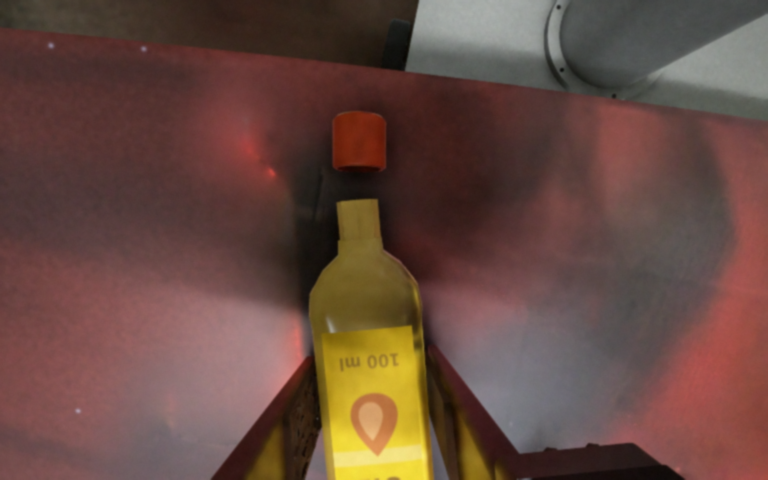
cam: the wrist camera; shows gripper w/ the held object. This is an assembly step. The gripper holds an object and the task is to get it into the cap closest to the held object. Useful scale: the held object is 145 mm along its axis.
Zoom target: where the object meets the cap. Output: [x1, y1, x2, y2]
[200, 100, 450, 350]
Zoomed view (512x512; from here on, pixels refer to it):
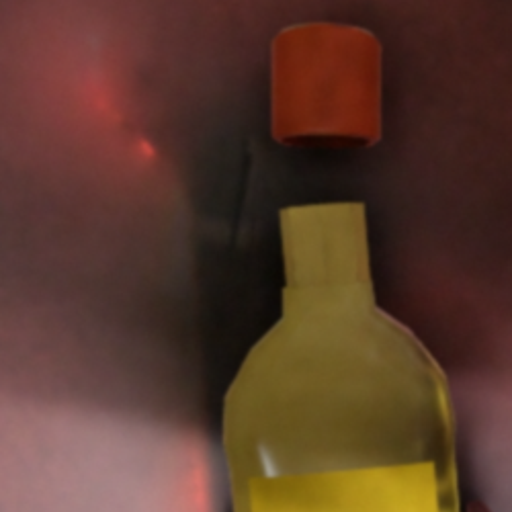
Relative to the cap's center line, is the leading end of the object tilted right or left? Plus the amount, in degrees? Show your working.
Leading end at [321, 206]
50 mm back along its center line: [344, 464]
If it were straight, that would be at [320, 465]
The difference has a component of 23.9 px right
At about 5.16 px/mm, that's 23.9 / 5.16 = 4.6 mm
Its back end leans asin(4.6 / 50) = 5° that way, so its leading end points left
Final answer: Left, 5°
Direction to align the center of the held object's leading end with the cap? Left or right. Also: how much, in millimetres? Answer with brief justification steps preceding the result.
Leading end at [321, 206], cap at [326, 141]
Gap along the axis ≈ 12.3 mm
Pushed straight in, it lands at [321, 140]
Its miss has a component of 4.7 px left
Scale that way ≈ 5.32 px/mm
Offset = 4.7 / 5.32 = 0.9 mm
Final answer: Right, 0.9 mm
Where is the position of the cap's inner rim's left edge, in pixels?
[280, 140]
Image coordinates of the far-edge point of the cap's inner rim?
[326, 147]
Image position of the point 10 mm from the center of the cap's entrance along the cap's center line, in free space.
[326, 194]
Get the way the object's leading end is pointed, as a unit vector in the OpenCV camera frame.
[-0.08, -0.99, -0.07]
